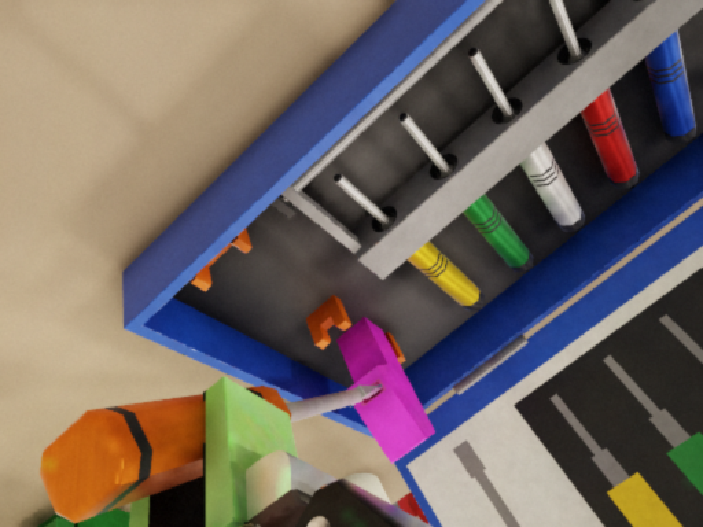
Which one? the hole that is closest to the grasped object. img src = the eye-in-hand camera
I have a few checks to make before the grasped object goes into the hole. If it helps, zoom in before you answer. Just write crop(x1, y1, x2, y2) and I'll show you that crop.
crop(320, 330, 460, 470)
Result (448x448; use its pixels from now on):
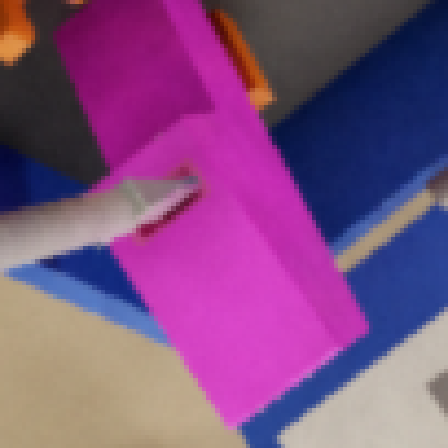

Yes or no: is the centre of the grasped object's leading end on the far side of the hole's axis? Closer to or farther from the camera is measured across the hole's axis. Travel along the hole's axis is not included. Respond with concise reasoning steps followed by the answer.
Leading end at (175, 197), hole at (163, 202)
Gap along the axis ≈ 2.4 mm
Pushed straight in, it lands at (180, 195)
Its miss has a component of 18.1 px towards the camera
Scale that way ≈ 6.46 px/mm
Offset = 18.1 / 6.46 = 2.8 mm
Answer: No

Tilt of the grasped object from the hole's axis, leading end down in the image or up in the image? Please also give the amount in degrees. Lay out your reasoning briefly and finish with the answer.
Leading end at (175, 197)
50 mm back along its center line: (39, 232)
If it were straight, that would be at (33, 236)
The difference has a component of 2.5 px up in the image
At about 8.8 px/mm, that's 2.5 / 8.8 = 0.3 mm
Its tail end leans asin(0.3 / 50) = 0° that way
Answer: 0°
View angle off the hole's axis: 20°
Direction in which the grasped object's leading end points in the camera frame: [0.36, 0.14, 0.92]
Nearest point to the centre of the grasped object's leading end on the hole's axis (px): (158, 204)
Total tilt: 1°
